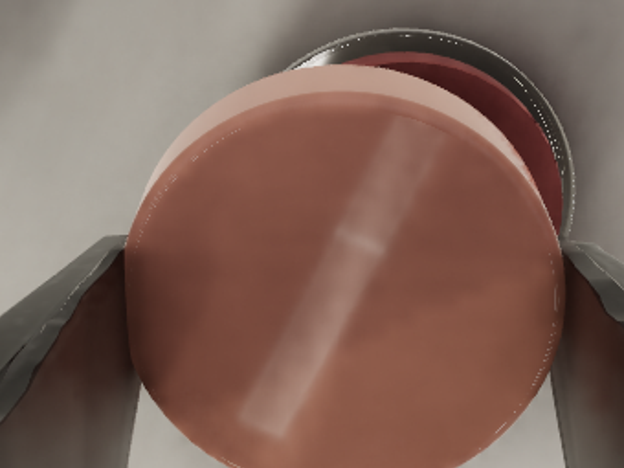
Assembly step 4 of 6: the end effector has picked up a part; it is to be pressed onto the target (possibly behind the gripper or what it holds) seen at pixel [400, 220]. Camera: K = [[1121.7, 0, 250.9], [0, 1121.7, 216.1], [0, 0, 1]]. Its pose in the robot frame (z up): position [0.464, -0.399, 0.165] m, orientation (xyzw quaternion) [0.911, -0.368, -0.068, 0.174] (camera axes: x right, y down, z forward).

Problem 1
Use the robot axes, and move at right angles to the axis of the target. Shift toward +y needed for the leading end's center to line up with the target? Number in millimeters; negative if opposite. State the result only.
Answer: -7

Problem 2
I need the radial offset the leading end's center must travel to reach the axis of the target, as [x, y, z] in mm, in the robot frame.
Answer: [7.5, -7.5, 0.0]

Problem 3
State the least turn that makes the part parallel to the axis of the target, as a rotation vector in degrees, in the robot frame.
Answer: [3, 3, 0]

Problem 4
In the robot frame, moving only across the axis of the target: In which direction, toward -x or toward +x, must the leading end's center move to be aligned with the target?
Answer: +x

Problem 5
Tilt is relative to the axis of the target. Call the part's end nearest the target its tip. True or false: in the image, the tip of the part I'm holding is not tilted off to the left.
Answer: True

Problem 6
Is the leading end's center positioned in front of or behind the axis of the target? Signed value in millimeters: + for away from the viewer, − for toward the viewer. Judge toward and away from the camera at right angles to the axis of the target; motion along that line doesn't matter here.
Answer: -3
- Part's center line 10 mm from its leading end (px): (339, 299)
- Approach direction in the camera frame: [0.00, -0.37, 0.93]
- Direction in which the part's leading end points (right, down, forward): [0.07, -0.36, 0.93]
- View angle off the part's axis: 24°
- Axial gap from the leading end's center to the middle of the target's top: 17 mm
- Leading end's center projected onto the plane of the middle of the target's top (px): (329, 219)
